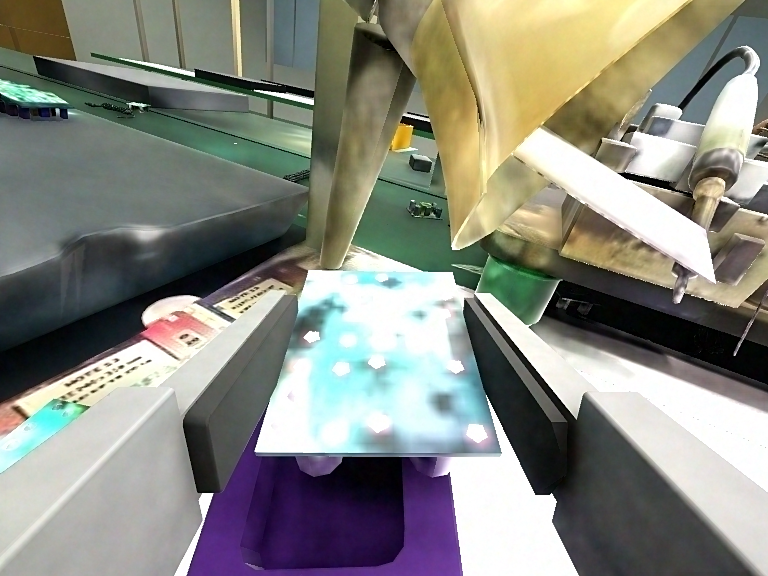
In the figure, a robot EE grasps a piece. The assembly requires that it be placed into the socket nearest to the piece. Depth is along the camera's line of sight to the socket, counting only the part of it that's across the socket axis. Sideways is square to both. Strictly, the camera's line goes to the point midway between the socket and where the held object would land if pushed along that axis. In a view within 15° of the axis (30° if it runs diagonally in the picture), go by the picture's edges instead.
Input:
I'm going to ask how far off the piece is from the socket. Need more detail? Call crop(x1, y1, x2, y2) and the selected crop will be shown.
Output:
crop(210, 116, 670, 576)
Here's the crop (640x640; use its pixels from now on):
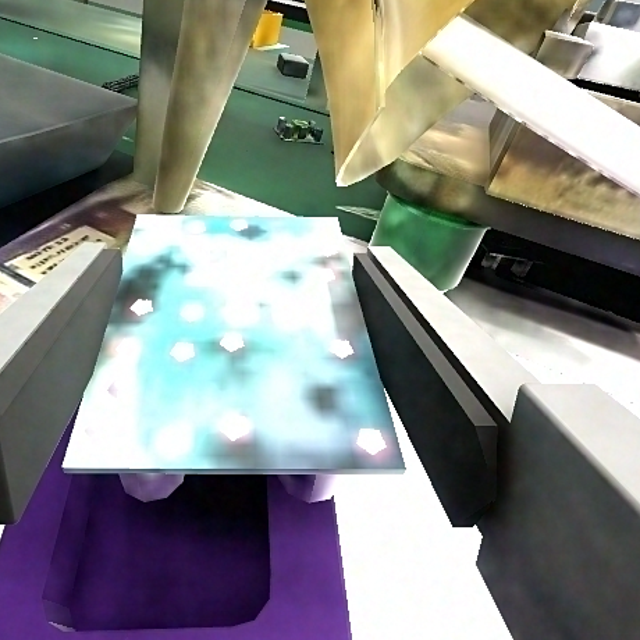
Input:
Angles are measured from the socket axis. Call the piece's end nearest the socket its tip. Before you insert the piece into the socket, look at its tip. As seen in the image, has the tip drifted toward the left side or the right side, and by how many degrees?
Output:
The left side, 10 degrees
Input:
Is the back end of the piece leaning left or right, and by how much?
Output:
Right, 10°
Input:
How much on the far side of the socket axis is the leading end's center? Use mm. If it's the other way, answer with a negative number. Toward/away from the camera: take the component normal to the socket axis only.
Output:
5.0
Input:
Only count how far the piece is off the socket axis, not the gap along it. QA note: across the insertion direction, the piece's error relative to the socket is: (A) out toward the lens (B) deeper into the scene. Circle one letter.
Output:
B
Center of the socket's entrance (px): [169, 455]
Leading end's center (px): [234, 369]
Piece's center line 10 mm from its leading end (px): [234, 335]
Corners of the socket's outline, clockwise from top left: [104, 347], [262, 335], [272, 629], [33, 631]
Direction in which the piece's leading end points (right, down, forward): [-0.02, 0.78, 0.63]
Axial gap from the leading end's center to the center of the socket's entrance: 8.2 mm
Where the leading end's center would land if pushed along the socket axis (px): [240, 390]
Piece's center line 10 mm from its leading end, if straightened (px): [225, 340]
